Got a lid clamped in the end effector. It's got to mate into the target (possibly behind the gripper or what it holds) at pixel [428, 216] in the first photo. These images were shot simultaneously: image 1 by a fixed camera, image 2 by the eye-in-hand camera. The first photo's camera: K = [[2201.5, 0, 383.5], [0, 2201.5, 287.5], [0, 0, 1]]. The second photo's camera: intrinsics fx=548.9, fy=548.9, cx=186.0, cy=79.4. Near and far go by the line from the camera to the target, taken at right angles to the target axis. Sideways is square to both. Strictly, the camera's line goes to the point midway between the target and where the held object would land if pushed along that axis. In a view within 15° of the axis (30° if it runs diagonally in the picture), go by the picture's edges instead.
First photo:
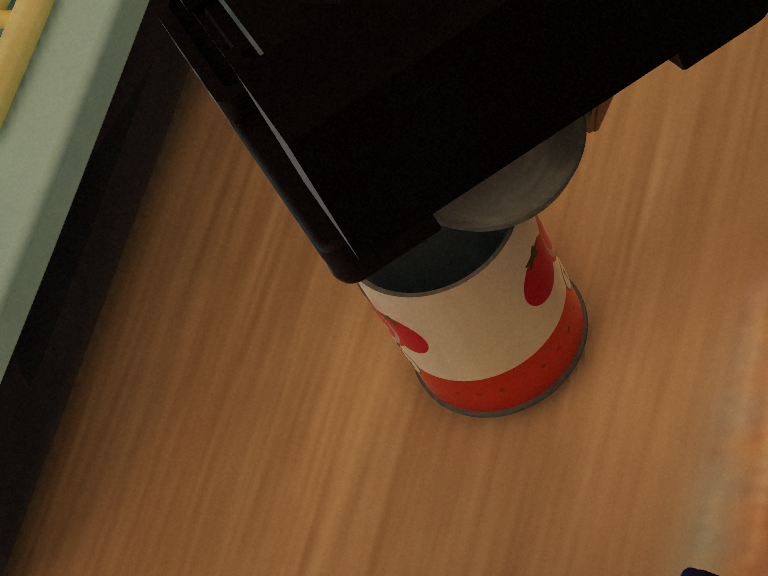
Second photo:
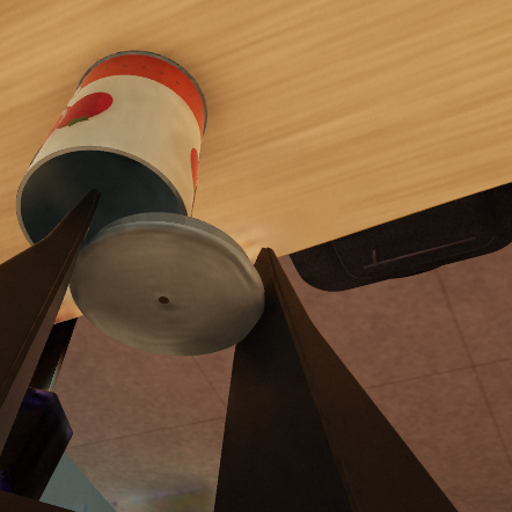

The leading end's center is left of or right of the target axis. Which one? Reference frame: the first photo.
right
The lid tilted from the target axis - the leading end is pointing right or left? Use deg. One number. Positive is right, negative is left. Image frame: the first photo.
-1
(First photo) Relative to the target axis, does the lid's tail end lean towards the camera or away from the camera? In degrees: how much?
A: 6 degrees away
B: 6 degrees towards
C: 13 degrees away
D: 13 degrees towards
B
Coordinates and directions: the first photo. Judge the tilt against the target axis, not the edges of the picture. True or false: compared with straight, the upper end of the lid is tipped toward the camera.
True
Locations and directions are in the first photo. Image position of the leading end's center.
(492, 153)
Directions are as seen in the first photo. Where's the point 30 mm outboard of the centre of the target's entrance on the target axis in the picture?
(384, 141)
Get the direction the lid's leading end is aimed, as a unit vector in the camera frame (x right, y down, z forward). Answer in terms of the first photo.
[0.28, 0.46, 0.84]
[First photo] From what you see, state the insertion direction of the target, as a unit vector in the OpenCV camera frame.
[0.34, 0.52, 0.78]
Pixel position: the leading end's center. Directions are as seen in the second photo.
(169, 273)
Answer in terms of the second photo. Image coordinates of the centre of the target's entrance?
(101, 220)
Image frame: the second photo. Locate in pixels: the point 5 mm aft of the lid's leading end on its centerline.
(166, 290)
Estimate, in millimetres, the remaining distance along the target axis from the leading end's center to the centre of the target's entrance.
7.7 mm
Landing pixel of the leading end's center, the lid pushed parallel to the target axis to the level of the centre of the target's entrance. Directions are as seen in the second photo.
(173, 250)
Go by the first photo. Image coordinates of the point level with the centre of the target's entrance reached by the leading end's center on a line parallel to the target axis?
(502, 172)
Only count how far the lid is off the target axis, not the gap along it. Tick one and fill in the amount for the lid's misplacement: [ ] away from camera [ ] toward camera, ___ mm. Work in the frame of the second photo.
Away from camera, 3.9 mm
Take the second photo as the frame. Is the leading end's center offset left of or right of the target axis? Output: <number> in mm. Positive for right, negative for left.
19.5
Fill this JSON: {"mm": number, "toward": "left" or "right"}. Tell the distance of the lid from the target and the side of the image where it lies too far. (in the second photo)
{"mm": 19.5, "toward": "right"}
